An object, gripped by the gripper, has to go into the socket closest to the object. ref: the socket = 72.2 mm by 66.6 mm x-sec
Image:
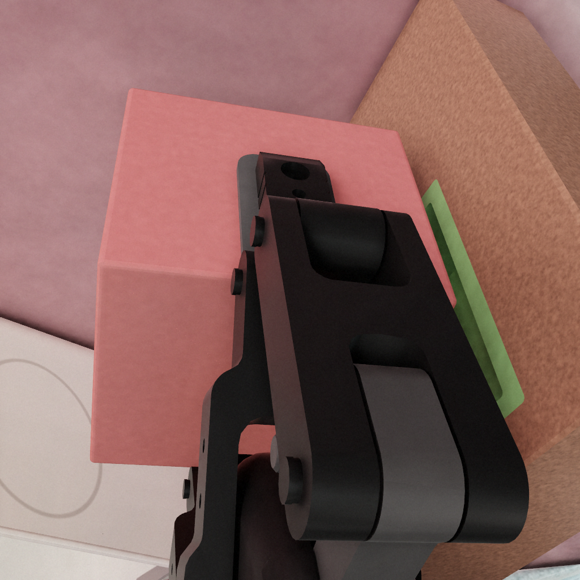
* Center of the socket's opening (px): [390, 367]
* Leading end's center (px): [379, 304]
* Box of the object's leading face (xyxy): [331, 129, 459, 476]
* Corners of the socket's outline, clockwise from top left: [430, 201], [503, 394], [351, 533], [320, 351]
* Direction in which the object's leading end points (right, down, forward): [0.97, 0.10, 0.21]
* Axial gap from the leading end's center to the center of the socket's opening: 10 mm
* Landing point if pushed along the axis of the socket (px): [409, 311]

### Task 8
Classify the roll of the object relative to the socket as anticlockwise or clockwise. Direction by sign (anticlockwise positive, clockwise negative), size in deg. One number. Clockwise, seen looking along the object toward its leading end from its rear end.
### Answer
+1

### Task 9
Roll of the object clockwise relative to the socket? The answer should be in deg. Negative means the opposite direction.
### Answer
-1

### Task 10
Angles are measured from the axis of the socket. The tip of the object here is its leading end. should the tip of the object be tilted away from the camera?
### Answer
yes

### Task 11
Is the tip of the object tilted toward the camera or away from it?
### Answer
toward

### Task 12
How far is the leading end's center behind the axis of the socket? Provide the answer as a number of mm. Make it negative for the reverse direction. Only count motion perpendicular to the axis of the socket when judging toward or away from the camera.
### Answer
-3
